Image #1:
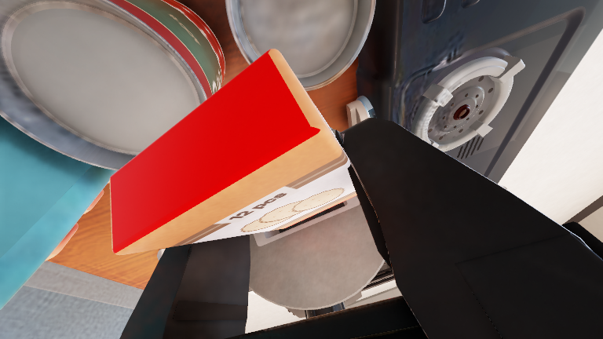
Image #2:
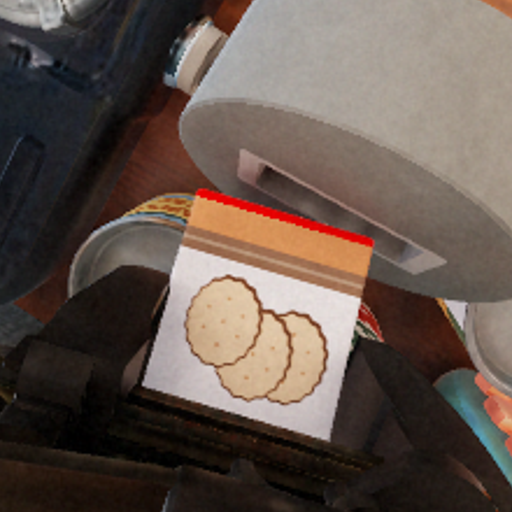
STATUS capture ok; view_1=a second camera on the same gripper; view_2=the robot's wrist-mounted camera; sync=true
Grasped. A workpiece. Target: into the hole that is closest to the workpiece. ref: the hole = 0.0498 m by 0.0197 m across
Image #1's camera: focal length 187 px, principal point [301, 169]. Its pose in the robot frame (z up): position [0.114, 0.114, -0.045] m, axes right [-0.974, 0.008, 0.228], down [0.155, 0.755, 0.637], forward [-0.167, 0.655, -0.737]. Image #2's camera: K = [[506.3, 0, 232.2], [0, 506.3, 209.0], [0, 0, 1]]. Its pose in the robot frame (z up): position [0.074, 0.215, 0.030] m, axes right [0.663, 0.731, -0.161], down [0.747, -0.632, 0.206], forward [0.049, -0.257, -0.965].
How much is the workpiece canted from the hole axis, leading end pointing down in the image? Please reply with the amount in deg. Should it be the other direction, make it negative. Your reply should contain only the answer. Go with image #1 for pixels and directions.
-3
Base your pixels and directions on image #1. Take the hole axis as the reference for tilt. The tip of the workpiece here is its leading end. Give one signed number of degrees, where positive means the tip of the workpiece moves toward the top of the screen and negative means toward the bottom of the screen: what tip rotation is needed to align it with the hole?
-3
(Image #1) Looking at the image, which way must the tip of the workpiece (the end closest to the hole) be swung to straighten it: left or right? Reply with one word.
left
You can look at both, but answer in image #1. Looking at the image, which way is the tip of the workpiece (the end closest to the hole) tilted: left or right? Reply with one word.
right
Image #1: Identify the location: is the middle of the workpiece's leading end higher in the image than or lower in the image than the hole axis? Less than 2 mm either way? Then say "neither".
Higher
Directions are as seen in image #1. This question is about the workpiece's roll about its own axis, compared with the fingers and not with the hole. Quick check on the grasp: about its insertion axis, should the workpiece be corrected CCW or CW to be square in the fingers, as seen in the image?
CW
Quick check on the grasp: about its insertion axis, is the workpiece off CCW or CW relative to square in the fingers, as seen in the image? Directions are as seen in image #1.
CCW
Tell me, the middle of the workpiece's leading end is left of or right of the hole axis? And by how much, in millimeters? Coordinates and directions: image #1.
Right, 10.6 mm
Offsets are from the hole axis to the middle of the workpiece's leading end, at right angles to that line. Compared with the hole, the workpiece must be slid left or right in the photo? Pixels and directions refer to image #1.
Left
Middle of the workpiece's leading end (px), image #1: [316, 193]
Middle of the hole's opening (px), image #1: [298, 205]
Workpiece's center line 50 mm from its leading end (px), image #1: [256, 178]
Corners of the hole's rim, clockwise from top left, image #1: [254, 206], [332, 172], [348, 204], [264, 240]
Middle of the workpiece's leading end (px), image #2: [283, 219]
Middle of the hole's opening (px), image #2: [333, 215]
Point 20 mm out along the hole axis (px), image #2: [301, 278]
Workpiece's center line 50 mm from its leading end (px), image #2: [233, 403]
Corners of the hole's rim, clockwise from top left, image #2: [260, 161], [429, 254], [398, 263], [251, 182]
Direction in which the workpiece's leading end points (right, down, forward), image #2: [0.28, -0.94, 0.21]
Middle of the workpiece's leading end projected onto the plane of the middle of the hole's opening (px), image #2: [296, 196]
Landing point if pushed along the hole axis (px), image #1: [317, 195]
